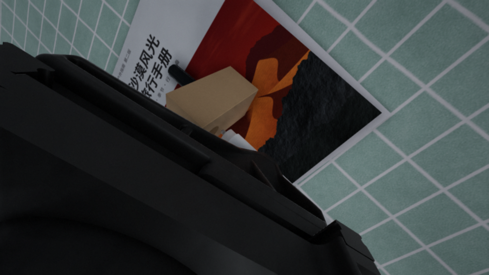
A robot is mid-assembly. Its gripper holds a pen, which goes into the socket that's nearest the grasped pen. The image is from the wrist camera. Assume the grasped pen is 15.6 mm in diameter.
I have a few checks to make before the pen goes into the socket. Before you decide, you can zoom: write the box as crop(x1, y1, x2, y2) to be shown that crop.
crop(170, 70, 270, 170)
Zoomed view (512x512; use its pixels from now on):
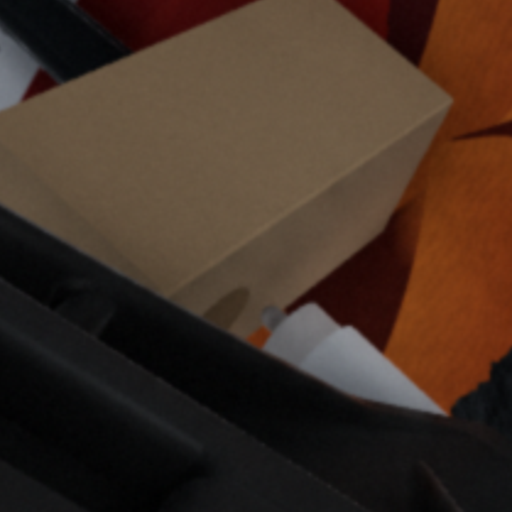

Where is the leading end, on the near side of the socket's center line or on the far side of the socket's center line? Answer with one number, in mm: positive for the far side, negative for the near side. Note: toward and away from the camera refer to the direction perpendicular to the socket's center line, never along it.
4.0

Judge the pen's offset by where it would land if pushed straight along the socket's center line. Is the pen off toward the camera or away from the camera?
away from the camera

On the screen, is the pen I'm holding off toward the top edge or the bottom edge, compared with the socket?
top

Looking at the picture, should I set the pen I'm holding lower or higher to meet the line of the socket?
lower

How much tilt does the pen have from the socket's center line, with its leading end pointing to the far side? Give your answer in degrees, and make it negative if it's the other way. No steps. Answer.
5.6

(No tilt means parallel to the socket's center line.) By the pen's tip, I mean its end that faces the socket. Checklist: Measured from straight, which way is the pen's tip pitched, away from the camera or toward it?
The tip is pitched 5.6° away from the camera.
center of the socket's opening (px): (213, 325)
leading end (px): (263, 308)
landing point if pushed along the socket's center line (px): (250, 296)
